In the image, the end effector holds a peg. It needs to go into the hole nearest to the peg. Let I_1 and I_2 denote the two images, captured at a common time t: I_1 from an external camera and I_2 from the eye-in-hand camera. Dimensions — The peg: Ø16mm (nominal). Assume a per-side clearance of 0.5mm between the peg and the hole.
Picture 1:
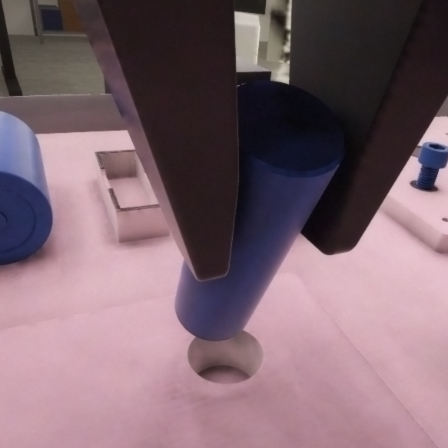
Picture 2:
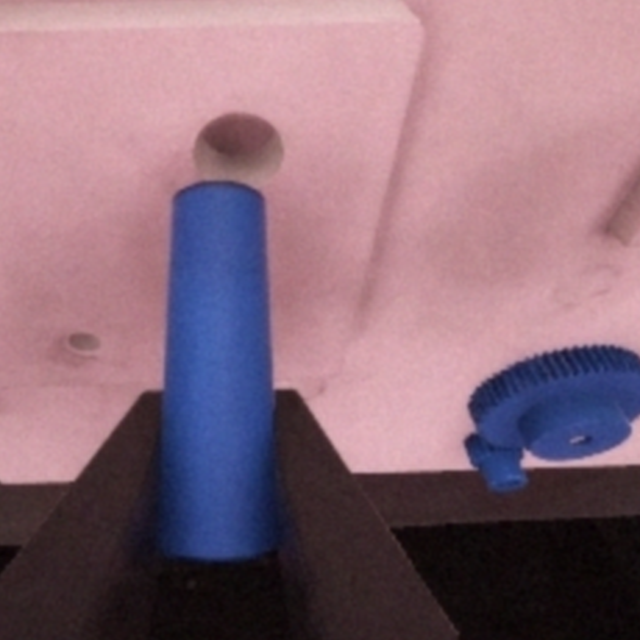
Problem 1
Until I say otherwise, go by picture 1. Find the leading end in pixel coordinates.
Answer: (213, 305)
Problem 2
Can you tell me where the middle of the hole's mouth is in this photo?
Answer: (225, 353)
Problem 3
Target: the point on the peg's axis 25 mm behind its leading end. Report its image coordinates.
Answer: (239, 239)
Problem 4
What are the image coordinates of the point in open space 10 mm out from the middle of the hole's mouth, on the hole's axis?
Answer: (228, 320)
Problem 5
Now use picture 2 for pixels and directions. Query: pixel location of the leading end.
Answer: (218, 202)
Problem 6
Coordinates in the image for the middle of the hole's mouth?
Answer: (238, 155)
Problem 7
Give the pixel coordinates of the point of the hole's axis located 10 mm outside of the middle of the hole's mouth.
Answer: (239, 185)
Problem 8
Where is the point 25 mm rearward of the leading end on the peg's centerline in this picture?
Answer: (218, 352)
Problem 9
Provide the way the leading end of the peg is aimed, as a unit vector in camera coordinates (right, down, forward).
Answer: [-0.02, -0.93, 0.36]
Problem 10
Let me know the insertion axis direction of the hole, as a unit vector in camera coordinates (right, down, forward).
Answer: [-0.02, -0.69, 0.72]
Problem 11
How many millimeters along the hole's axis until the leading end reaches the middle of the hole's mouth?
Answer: 15 mm
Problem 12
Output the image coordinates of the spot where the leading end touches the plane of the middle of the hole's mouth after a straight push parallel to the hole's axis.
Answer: (219, 154)
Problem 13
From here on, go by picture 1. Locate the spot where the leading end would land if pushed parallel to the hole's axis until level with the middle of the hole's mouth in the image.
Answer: (210, 356)
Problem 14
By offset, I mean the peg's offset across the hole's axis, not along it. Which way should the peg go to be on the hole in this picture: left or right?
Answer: right
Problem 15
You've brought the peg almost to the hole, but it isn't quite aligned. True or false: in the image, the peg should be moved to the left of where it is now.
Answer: False
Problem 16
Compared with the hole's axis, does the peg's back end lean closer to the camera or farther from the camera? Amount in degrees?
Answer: 23° closer
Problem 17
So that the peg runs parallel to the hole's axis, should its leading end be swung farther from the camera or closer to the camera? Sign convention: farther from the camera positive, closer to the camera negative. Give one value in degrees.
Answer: -23
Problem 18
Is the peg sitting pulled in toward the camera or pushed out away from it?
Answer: Pulled in toward the camera, 1 mm.
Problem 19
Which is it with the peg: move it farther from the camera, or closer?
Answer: Move it farther from the camera, 1 mm.
